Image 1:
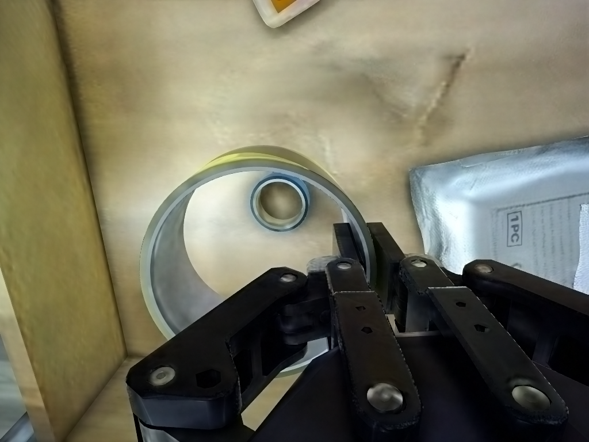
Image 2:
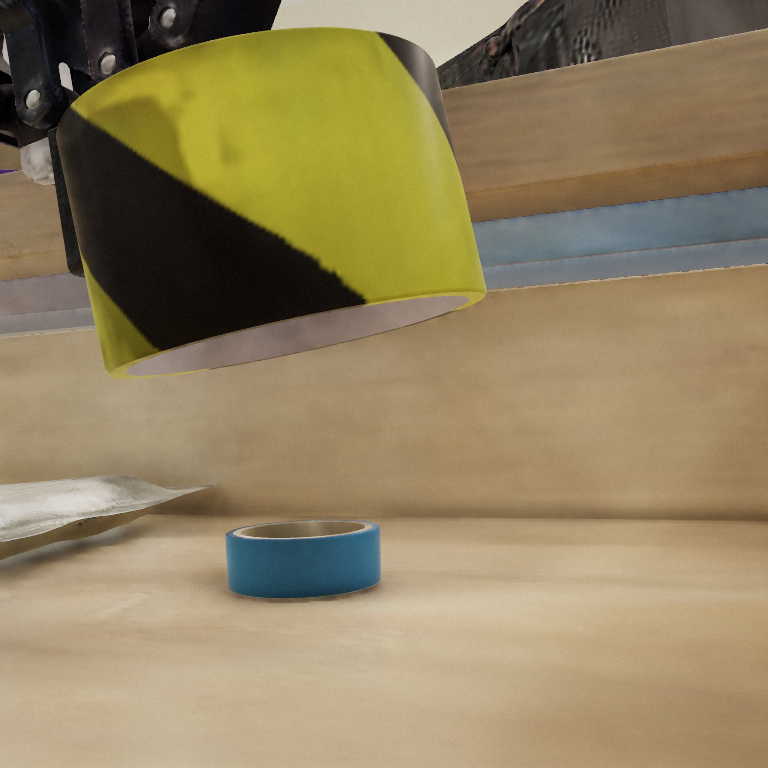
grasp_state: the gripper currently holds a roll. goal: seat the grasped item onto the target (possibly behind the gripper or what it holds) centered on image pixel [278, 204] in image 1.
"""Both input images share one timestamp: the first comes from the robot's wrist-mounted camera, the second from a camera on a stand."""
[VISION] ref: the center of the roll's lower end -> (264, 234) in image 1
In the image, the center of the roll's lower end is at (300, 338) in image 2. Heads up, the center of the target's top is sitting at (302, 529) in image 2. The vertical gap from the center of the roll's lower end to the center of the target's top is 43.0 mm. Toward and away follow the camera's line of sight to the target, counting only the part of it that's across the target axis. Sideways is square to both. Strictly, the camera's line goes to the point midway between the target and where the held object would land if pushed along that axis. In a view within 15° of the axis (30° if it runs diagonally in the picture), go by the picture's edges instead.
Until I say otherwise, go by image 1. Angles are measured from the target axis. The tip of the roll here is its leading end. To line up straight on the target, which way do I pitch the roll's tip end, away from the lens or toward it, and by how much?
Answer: Toward the lens, 8°

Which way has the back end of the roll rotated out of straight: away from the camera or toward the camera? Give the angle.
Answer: Toward the camera, 8°

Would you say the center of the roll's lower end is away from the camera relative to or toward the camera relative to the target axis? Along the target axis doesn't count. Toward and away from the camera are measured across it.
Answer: away

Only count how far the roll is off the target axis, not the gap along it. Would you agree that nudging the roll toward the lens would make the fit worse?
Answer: No

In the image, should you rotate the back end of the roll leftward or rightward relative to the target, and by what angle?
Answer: Leftward, 6°

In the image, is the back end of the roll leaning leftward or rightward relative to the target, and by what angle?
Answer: Rightward, 6°
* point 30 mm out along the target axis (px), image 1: (269, 222)
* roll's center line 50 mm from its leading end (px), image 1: (259, 275)
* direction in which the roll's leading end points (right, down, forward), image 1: [-0.04, -0.26, 0.96]
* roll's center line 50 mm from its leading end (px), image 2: (254, 124)
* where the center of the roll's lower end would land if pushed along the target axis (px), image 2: (307, 528)
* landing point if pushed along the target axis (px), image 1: (278, 207)

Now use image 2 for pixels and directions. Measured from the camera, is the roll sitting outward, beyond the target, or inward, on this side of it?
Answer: Outward

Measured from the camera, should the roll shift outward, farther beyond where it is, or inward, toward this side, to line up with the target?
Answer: Inward
